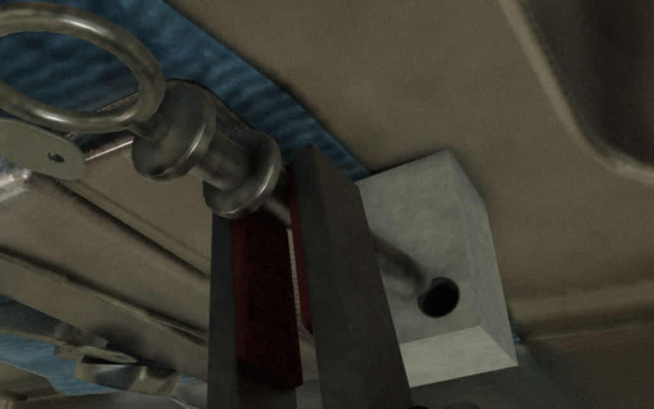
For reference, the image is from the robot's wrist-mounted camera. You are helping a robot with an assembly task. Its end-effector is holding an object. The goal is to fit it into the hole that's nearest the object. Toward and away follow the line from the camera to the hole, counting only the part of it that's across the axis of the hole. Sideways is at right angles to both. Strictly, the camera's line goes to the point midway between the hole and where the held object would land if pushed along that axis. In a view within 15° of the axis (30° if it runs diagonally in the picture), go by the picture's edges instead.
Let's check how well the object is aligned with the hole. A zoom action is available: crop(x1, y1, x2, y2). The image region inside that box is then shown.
crop(380, 190, 500, 310)
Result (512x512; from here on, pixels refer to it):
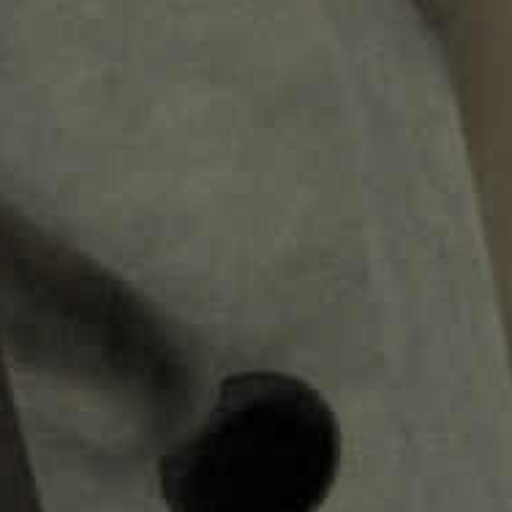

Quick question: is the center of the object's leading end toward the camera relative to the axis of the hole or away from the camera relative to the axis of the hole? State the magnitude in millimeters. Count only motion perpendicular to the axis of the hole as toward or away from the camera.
away, 5.1 mm

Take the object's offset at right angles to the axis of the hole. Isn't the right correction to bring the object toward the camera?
Yes
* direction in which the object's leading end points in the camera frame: [0.56, 0.36, 0.75]
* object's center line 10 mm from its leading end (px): [89, 350]

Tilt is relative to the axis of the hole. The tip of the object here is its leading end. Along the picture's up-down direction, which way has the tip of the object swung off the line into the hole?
Upward

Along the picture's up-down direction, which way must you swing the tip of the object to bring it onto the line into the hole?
Downward
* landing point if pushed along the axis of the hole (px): [190, 420]
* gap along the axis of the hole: 4.9 mm
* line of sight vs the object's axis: 32°
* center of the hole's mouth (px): [248, 458]
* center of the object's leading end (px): [161, 393]
